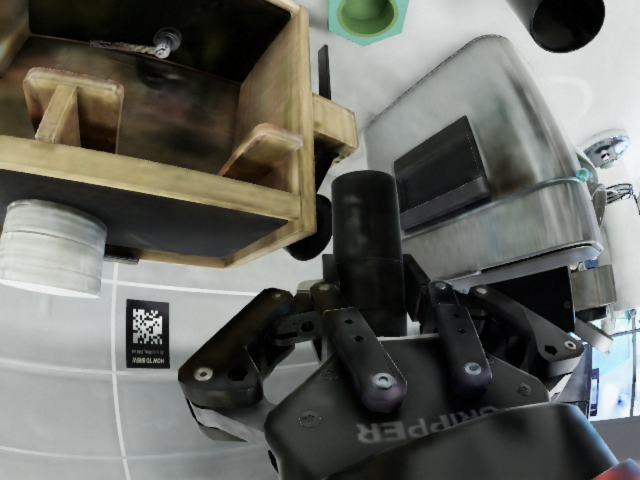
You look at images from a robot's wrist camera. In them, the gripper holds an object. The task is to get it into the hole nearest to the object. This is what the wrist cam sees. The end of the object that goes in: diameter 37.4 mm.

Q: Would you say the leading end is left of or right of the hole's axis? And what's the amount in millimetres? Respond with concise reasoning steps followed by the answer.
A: Leading end at (363, 183), hole at (367, 14)
Gap along the axis ≈ 135.3 mm
Pushed straight in, it lands at (343, 40)
Its miss has a component of 29.3 px left
Scale that way ≈ 1.26 px/mm
Offset = 29.3 / 1.26 = 23.3 mm
Final answer: left, 23.3 mm
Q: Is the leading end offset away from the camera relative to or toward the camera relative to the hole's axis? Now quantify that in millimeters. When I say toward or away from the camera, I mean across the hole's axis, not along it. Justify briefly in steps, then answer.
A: Leading end at (363, 183), hole at (367, 14)
Gap along the axis ≈ 135.3 mm
Pushed straight in, it lands at (343, 40)
Its miss has a component of 21.9 px away from the camera
Scale that way ≈ 0.98 px/mm
Offset = 21.9 / 0.98 = 22.3 mm
Final answer: away, 22.3 mm
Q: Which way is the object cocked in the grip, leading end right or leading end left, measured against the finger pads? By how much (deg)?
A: left, 1 deg
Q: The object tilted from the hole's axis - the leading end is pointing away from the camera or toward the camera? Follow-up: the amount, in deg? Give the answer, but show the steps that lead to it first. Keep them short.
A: If it were straight, the object would be seen about 64° from end-on
It's seen about 67° from end-on
Its rear end leans 67 - 64 = 3° away from the camera, so its leading end points toward the camera
Final answer: toward, 3 deg
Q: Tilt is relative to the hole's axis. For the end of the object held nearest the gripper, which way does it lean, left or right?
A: left
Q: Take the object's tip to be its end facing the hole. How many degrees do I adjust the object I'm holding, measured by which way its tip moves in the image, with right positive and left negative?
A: -2°
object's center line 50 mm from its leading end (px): (368, 270)
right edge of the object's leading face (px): (395, 180)
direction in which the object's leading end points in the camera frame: [-0.02, -0.97, 0.23]
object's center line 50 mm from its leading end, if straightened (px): (371, 270)
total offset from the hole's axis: 32.2 mm
